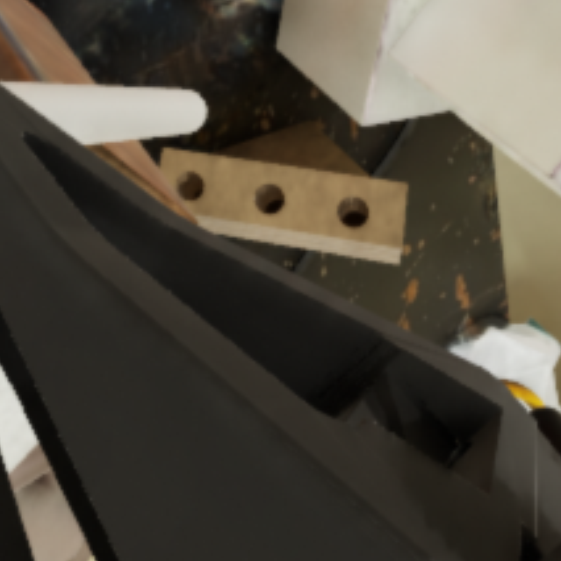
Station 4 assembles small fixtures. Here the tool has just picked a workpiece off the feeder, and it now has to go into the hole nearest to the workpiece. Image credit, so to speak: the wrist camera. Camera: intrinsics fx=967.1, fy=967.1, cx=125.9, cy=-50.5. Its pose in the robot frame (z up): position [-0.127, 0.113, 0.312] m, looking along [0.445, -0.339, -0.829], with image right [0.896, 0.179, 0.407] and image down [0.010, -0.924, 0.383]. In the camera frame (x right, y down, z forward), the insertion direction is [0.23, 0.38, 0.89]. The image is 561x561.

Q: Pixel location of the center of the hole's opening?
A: [269, 198]
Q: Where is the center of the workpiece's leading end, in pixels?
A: [186, 111]
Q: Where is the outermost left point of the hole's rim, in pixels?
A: [254, 199]
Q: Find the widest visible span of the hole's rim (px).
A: 31 px
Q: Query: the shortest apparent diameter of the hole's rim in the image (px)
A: 30 px
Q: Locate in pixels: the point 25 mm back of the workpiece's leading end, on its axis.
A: [152, 112]
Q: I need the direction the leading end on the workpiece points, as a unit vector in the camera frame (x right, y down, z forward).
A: [0.34, 0.15, 0.93]
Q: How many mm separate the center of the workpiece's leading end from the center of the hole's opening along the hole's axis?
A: Can't tell exactly from nearly end-on: probably 124 to 162 mm. A side view would help.
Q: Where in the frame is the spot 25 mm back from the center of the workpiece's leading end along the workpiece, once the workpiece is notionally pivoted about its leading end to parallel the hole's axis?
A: [165, 84]
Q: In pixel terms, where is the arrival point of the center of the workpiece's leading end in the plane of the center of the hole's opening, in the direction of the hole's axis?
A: [253, 199]
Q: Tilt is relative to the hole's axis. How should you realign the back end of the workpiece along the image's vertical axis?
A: Tilt it up
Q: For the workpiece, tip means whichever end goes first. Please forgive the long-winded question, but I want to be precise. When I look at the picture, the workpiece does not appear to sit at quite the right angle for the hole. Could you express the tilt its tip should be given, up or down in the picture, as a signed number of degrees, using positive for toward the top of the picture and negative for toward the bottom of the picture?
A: -13°
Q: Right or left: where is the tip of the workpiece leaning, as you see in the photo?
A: right
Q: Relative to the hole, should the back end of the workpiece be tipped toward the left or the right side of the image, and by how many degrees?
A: Toward the right side, 7 degrees
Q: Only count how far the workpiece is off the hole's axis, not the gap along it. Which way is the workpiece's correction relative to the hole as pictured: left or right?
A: Right
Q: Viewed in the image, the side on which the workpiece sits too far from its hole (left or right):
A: Left
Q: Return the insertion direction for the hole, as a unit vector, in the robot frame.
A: [0.61, -0.61, -0.50]
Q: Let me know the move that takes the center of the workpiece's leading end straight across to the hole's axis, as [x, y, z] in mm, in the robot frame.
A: [4.3, 1.9, 3.0]
